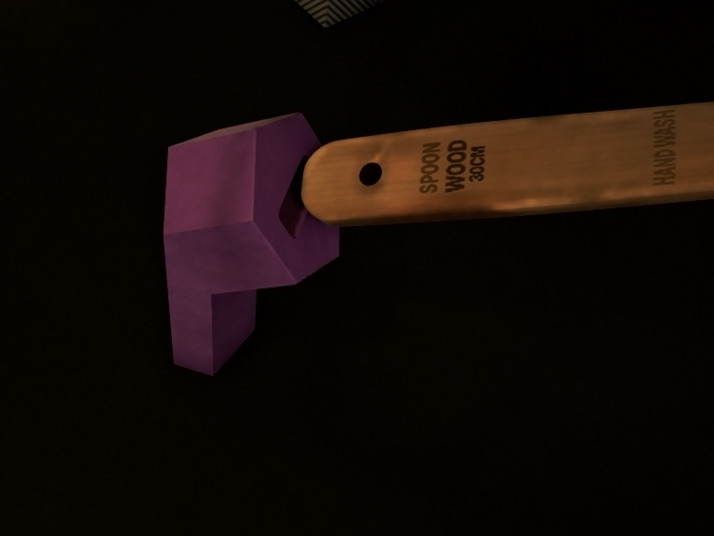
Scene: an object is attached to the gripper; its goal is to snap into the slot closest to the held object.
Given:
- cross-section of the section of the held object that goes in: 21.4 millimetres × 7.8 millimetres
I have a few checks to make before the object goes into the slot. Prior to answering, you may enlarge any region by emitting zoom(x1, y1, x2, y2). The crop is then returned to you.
zoom(230, 40, 610, 420)
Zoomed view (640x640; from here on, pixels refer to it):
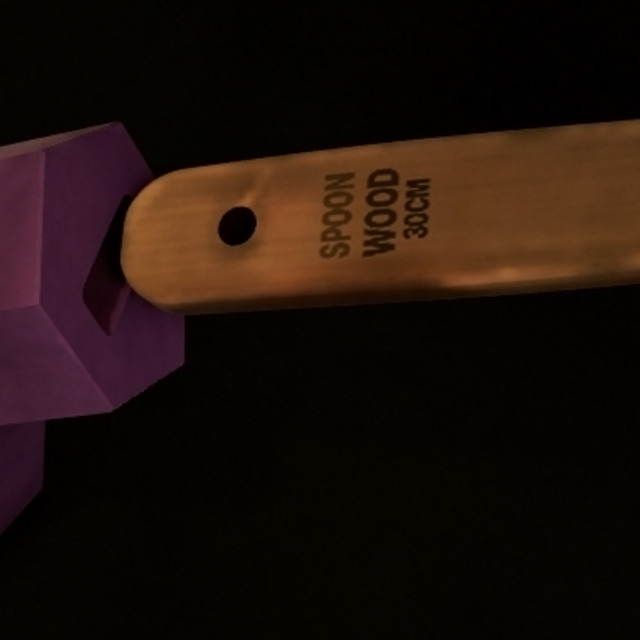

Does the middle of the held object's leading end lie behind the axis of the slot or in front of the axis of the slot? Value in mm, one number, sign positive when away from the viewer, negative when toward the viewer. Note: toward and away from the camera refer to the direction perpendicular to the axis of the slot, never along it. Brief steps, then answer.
Leading end at [130, 247], slot at [118, 263]
Gap along the axis ≈ 1.3 mm
Pushed straight in, it lands at [123, 248]
Its miss has a component of 7.6 px away from the viewer
Scale that way ≈ 3.52 px/mm
Offset = 7.6 / 3.52 = 2.2 mm
=> 2.2

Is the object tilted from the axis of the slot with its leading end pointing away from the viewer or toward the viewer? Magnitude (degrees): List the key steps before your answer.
Leading end at [130, 247]
50 mm back along its center line: [444, 215]
If it were straight, that would be at [436, 194]
The difference has a component of 5.3 px away from the viewer
At about 2.68 px/mm, that's 5.3 / 2.68 = 2.0 mm
Its rear end leans asin(2.0 / 50) = 2° that way, so its leading end points toward the viewer
=> Toward, 2°

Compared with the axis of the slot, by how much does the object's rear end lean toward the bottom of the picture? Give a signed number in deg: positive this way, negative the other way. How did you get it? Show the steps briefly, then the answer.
Leading end at [130, 247]
50 mm back along its center line: [444, 215]
If it were straight, that would be at [436, 194]
The difference has a component of 21.8 px toward the bottom of the picture
At about 7.32 px/mm, that's 21.8 / 7.32 = 3.0 mm
Its rear end leans asin(3.0 / 50) = 3° that way, so its leading end points toward the top of the picture
=> 3

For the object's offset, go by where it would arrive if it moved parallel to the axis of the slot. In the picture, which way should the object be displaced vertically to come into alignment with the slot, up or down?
Down

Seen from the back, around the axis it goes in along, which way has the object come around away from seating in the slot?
Counterclockwise

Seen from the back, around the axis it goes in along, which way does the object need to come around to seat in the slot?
Clockwise

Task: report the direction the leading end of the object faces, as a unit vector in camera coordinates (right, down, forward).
[-0.89, 0.05, 0.45]

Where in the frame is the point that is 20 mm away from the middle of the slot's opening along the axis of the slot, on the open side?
[233, 243]
